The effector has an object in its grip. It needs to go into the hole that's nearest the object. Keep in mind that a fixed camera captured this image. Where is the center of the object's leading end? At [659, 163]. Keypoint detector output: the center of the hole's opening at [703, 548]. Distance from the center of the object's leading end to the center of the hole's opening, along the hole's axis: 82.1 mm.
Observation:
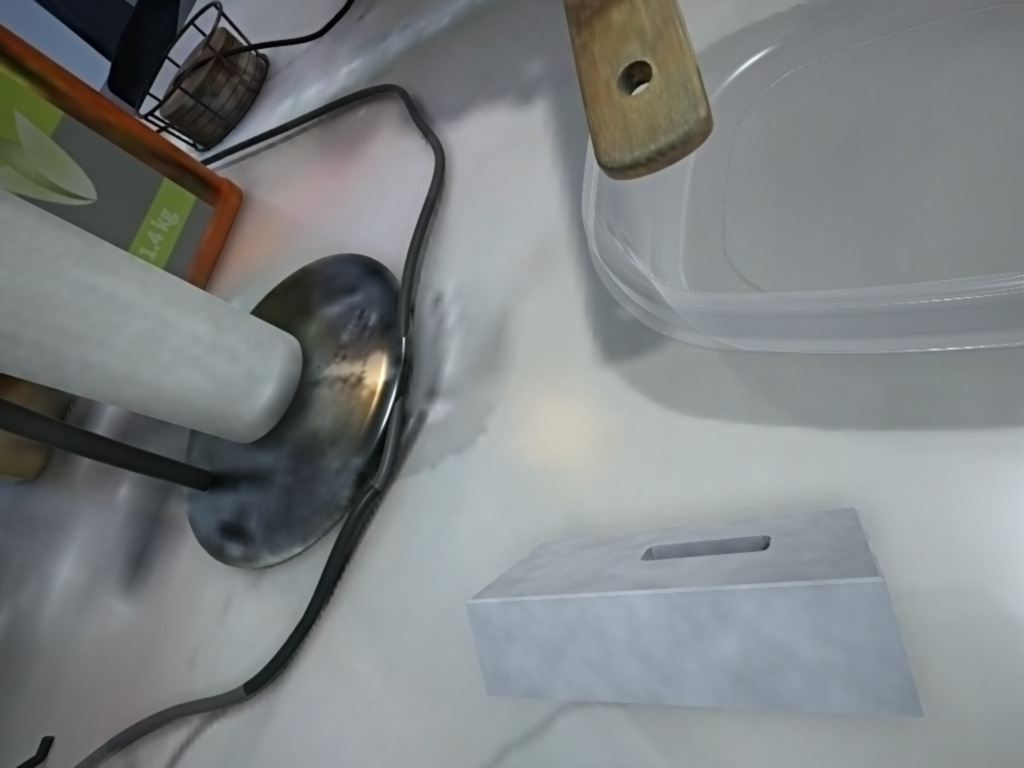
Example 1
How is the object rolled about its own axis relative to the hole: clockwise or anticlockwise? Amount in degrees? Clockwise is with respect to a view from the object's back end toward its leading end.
0°
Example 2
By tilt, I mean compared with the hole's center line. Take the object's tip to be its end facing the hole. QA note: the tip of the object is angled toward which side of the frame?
Left
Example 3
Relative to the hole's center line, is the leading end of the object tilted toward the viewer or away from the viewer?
toward
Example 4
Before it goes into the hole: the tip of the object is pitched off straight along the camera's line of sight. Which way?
Toward the lens
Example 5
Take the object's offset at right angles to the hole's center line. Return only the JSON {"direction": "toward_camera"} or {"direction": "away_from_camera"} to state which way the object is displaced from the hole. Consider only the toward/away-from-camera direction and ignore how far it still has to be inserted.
{"direction": "toward_camera"}
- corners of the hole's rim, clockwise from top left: [649, 546], [771, 534], [768, 550], [638, 561]
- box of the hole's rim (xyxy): [638, 534, 771, 561]
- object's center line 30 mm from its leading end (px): [630, 50]
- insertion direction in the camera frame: [0.24, 0.97, -0.06]
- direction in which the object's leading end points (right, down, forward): [0.15, 0.96, -0.25]
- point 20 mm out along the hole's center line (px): [679, 458]
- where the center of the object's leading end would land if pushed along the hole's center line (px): [762, 545]
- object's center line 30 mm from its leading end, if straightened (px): [623, 32]
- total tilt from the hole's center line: 12°
